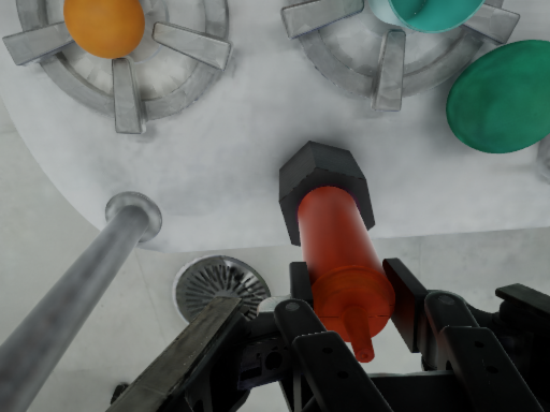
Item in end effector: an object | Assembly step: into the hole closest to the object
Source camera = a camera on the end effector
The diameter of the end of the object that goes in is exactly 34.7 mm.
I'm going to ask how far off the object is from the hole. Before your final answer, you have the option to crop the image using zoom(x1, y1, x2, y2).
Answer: zoom(210, 140, 480, 410)
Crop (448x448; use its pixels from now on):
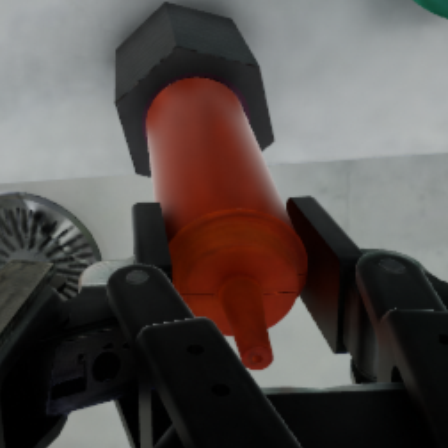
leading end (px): (194, 121)
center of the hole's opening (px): (195, 123)
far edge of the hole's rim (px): (206, 165)
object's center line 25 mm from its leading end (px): (203, 154)
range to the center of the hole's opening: 24.1 cm
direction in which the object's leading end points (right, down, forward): [0.01, -0.41, 0.91]
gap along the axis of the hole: 7 mm
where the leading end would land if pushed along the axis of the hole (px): (192, 113)
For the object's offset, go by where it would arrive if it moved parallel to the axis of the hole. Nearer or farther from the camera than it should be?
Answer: nearer
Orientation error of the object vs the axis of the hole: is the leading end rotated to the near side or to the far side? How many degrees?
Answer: 0°
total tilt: 0°
